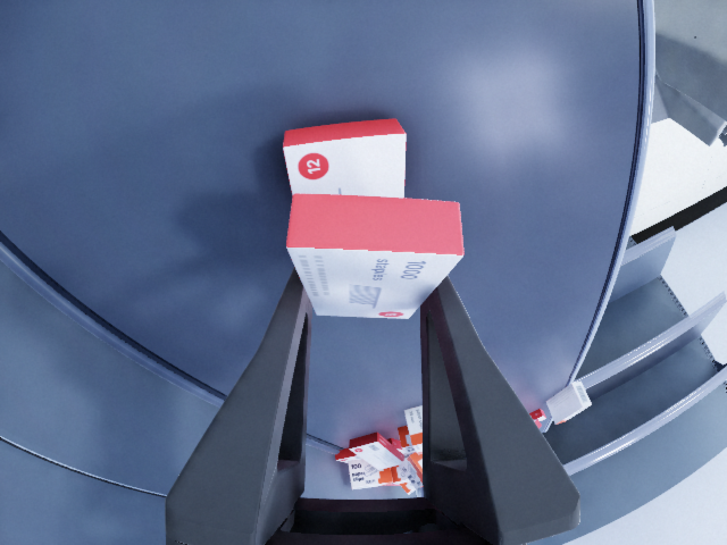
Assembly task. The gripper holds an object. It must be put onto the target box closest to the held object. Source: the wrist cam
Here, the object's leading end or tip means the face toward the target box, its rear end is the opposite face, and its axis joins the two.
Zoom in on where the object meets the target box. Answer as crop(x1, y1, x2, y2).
crop(140, 0, 580, 440)
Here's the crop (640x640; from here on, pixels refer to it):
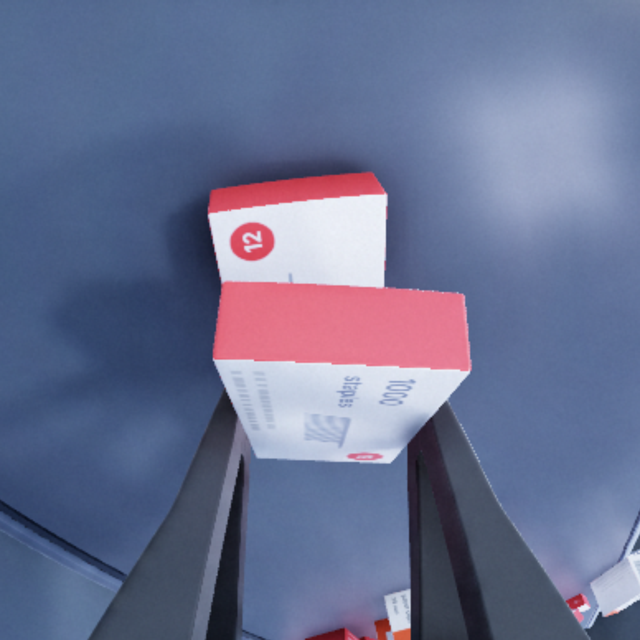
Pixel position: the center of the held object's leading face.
(332,369)
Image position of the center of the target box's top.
(308,331)
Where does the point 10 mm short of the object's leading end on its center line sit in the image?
(331,415)
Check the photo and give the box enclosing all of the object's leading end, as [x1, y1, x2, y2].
[222, 279, 464, 417]
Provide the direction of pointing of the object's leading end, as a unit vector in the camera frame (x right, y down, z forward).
[0.03, -0.95, 0.32]
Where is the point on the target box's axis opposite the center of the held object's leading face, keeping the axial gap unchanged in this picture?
(318,382)
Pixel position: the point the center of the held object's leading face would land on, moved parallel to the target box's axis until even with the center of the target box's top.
(320,319)
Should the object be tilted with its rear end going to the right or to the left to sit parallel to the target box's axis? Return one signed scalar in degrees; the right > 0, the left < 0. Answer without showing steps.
13
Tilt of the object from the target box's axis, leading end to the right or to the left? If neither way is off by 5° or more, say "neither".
Right
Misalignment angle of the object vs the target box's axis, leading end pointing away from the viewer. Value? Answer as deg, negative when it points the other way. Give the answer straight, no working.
-24
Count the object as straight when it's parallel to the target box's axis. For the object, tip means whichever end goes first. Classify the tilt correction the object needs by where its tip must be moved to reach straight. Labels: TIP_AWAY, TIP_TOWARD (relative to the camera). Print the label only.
TIP_AWAY
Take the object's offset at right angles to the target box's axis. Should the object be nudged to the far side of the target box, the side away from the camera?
Yes
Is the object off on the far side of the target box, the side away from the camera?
No
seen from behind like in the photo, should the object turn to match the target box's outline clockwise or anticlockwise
anticlockwise
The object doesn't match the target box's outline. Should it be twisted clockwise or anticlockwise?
anticlockwise
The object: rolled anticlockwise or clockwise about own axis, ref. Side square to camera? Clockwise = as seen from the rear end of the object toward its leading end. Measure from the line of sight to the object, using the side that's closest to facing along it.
Clockwise
